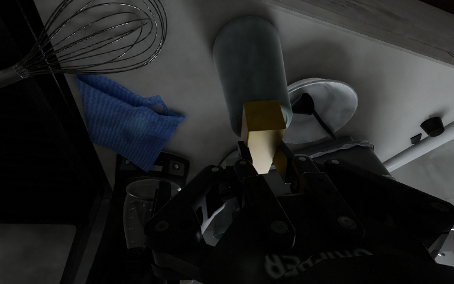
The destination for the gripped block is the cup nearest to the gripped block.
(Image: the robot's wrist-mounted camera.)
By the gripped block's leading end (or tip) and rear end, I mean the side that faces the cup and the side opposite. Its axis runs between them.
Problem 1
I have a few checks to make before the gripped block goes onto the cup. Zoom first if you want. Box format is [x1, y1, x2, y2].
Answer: [190, 40, 340, 190]
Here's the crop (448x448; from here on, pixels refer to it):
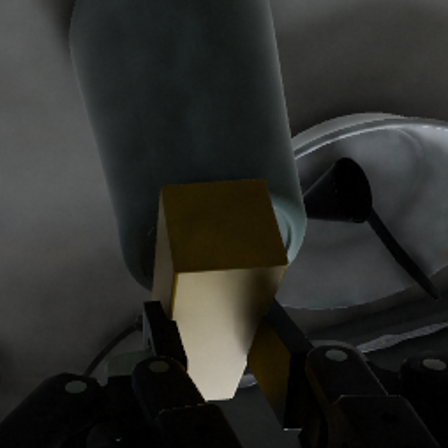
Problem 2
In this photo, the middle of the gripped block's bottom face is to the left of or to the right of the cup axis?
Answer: Left
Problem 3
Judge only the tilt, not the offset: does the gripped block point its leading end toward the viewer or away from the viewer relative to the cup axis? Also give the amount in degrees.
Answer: Toward, 6°
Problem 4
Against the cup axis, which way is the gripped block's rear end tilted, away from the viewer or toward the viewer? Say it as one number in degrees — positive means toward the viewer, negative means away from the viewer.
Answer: -6
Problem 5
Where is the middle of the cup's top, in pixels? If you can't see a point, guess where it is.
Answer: (214, 249)
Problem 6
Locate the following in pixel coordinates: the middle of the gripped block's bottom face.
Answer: (195, 272)
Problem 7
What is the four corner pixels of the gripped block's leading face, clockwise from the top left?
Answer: (160, 183), (265, 176), (220, 331), (148, 337)
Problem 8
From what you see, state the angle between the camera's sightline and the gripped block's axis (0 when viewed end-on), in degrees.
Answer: 57°
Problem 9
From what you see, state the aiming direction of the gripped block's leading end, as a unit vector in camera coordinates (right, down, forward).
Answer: [-0.08, -0.85, 0.52]
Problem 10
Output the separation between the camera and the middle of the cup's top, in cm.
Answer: 18.9 cm
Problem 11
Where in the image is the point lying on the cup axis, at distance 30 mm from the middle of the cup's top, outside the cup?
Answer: (230, 328)
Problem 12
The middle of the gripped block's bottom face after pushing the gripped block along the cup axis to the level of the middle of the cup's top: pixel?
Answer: (192, 255)
